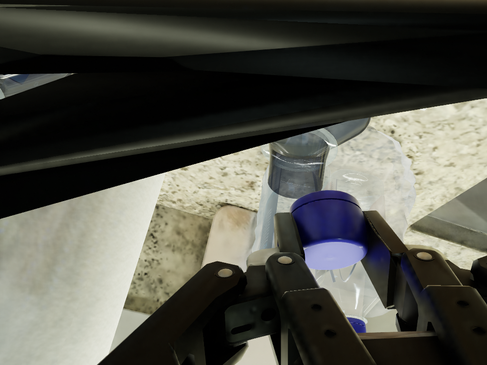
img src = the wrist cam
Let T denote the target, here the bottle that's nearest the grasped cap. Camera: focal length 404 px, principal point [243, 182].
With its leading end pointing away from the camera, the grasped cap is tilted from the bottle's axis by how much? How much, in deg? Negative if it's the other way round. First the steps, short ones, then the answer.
Leading end at [323, 208]
20 mm back along its center line: [329, 252]
If it were straight, that would be at [321, 252]
The difference has a component of 0.6 px toward the camera
At about 1.07 px/mm, that's 0.6 / 1.07 = 0.6 mm
Its back end leans asin(0.6 / 20) = 2° that way, so its leading end points away from the camera
Answer: 2
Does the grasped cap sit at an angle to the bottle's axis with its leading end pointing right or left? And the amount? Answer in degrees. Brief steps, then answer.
Leading end at [323, 208]
20 mm back along its center line: [329, 252]
If it were straight, that would be at [321, 252]
The difference has a component of 8.3 px right
At about 2.62 px/mm, that's 8.3 / 2.62 = 3.2 mm
Its back end leans asin(3.2 / 20) = 9° that way, so its leading end points left
Answer: Left, 9°
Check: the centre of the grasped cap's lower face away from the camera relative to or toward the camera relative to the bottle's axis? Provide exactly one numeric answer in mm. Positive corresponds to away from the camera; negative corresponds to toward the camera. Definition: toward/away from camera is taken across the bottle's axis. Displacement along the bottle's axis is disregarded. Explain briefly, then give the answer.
Leading end at [323, 208], bottle at [295, 184]
Gap along the axis ≈ 4.9 mm
Pushed straight on, it lands at [324, 198]
Its miss has a component of 12.2 px away from the camera
Scale that way ≈ 1.29 px/mm
Offset = 12.2 / 1.29 = 9.5 mm
Answer: 9.5
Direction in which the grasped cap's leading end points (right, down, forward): [0.00, -0.81, 0.58]
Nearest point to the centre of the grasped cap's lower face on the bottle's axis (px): [293, 194]
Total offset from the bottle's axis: 15.6 mm
